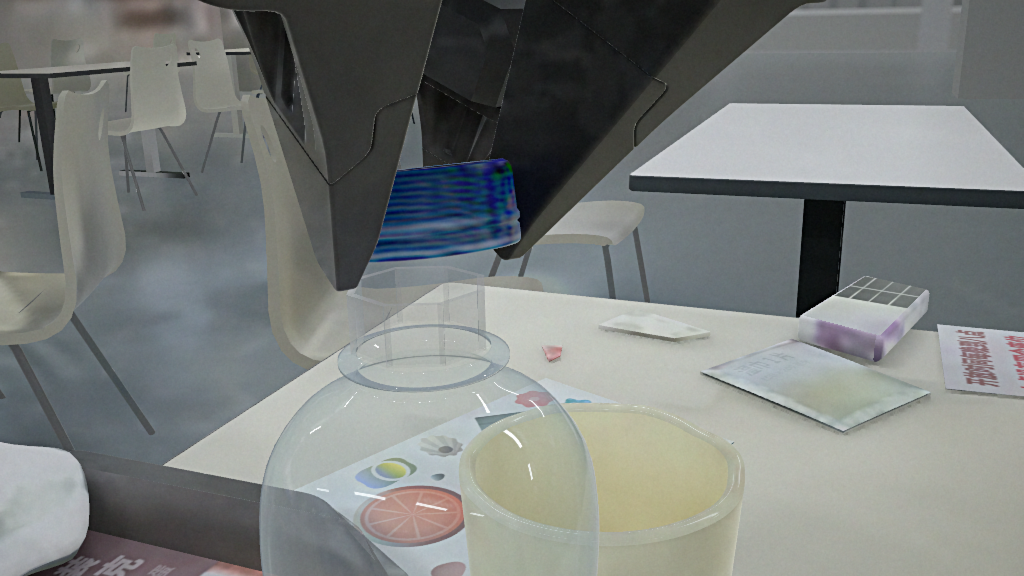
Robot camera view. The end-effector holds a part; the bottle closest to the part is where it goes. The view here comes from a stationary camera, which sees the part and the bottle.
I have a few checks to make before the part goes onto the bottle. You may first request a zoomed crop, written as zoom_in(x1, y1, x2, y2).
zoom_in(240, 50, 610, 420)
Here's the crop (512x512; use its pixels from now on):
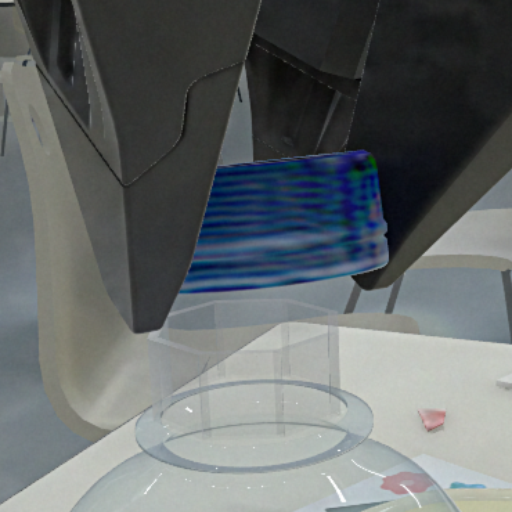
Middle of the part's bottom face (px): (272, 275)
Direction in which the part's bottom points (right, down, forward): [0.11, 0.98, 0.14]
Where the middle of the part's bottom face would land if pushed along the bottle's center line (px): (274, 323)
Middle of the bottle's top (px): (245, 324)
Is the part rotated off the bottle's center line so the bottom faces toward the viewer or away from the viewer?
Toward
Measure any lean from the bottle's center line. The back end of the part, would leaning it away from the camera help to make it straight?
No
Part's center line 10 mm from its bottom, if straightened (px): (269, 204)
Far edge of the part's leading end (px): (271, 265)
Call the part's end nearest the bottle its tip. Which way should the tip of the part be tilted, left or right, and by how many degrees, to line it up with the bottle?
Left, 4 degrees
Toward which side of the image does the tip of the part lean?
Right
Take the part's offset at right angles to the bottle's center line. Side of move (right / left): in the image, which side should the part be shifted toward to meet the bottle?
Left
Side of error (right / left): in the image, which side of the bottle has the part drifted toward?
Right
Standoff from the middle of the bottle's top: 7 mm
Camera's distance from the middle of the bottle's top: 17.5 cm
